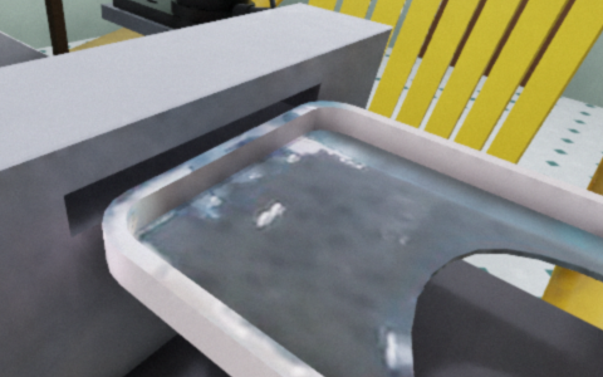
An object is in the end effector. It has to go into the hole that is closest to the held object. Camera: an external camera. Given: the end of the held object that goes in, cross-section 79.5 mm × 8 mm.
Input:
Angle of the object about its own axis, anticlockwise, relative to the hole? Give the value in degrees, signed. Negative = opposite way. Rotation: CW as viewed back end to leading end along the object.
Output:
1

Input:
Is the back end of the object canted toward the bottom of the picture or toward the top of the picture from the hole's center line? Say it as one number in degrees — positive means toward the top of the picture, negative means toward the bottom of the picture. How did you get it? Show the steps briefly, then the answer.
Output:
Leading end at [227, 156]
50 mm back along its center line: [452, 270]
If it were straight, that would be at [451, 271]
The difference has a component of 0.5 px toward the top of the picture
At about 6.1 px/mm, that's 0.5 / 6.1 = 0.1 mm
Its back end leans asin(0.1 / 50) = 0° that way
Final answer: 0

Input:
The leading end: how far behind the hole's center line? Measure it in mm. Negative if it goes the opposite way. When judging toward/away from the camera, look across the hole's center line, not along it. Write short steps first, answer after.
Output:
Leading end at [227, 156], hole at [222, 143]
Gap along the axis ≈ 1.7 mm
Pushed straight in, it lands at [221, 153]
Its miss has a component of 3.1 px away from the viewer
Scale that way ≈ 2.41 px/mm
Offset = 3.1 / 2.41 = 1.3 mm
Final answer: 1.3

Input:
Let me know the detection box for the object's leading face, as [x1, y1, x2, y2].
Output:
[102, 99, 311, 237]

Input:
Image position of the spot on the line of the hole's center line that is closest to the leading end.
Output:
[228, 146]
